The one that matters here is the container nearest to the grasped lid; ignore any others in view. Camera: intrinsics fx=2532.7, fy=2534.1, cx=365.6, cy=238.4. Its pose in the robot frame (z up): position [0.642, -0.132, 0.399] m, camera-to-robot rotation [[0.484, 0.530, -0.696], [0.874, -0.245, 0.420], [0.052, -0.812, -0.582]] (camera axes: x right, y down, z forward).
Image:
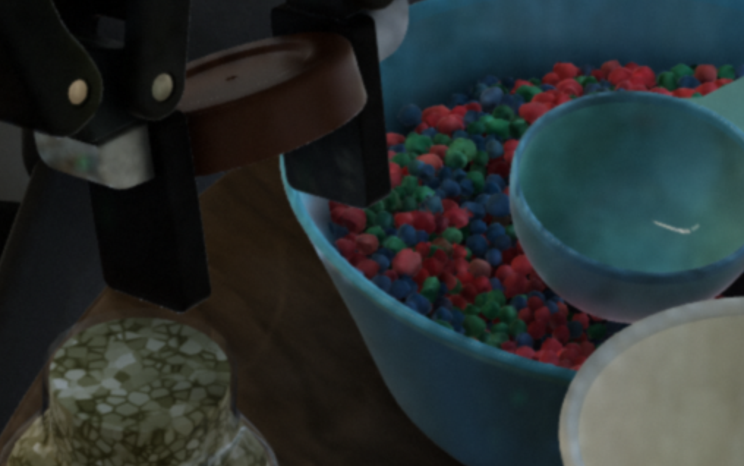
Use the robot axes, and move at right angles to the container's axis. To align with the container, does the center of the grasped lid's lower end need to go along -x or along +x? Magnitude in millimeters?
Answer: +x, 1.0 mm
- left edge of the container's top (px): [39, 366]
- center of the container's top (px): [140, 367]

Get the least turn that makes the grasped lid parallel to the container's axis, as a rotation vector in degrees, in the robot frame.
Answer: [-9, 25, 0]

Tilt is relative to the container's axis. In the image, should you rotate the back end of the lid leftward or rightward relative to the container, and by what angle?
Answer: Rightward, 18°

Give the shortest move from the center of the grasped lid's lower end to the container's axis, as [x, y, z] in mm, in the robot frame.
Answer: [1.0, -22.1, 0.0]
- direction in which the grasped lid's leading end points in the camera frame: [0.28, 0.91, 0.29]
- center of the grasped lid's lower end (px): [249, 134]
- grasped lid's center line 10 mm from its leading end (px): [232, 82]
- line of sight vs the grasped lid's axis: 76 degrees

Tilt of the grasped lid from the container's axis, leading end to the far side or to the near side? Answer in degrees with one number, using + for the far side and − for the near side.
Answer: -19

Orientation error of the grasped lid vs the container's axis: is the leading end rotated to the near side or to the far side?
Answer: near side

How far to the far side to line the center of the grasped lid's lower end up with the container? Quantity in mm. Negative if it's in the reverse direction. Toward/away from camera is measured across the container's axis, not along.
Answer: -10.7
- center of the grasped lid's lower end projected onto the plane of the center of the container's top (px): [243, 333]
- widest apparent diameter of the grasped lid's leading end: 248 px
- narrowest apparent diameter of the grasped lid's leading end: 59 px
